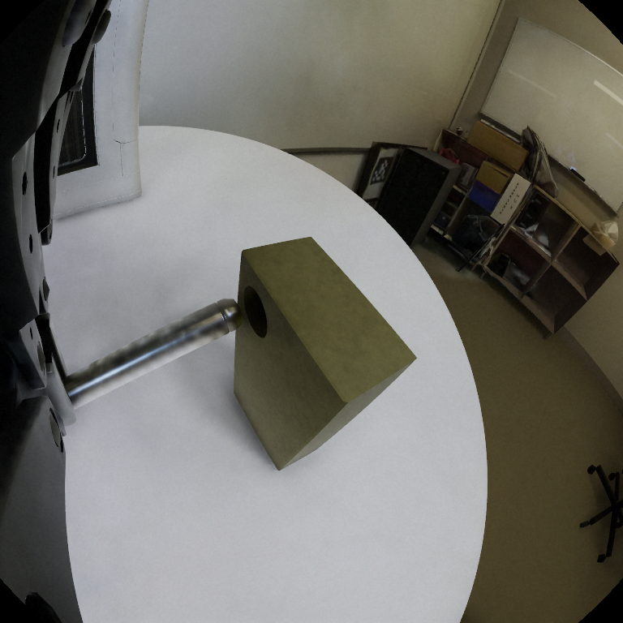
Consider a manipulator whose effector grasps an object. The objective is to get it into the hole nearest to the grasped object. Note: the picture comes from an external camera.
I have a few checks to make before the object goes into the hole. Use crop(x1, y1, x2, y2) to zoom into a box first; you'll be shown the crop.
crop(140, 210, 300, 370)
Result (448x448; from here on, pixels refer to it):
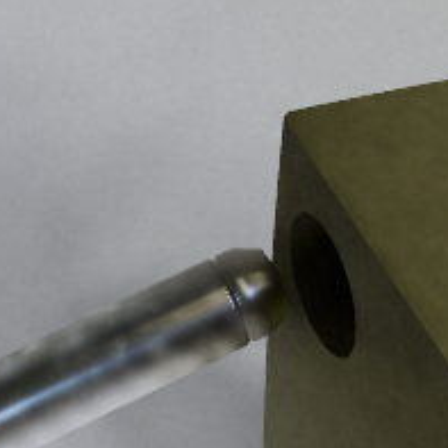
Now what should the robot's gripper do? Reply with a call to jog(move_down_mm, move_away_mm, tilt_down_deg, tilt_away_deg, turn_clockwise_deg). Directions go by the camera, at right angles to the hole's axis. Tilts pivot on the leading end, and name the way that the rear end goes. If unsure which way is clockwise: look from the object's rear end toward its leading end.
jog(2.1, -10.6, -5, -8, 0)
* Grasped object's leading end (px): (282, 278)
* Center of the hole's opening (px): (320, 286)
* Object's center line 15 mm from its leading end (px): (162, 328)
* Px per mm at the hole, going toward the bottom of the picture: 9.7
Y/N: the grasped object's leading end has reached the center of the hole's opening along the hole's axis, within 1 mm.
Yes
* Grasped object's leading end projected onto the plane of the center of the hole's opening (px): (285, 277)
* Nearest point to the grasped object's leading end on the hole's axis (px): (317, 287)
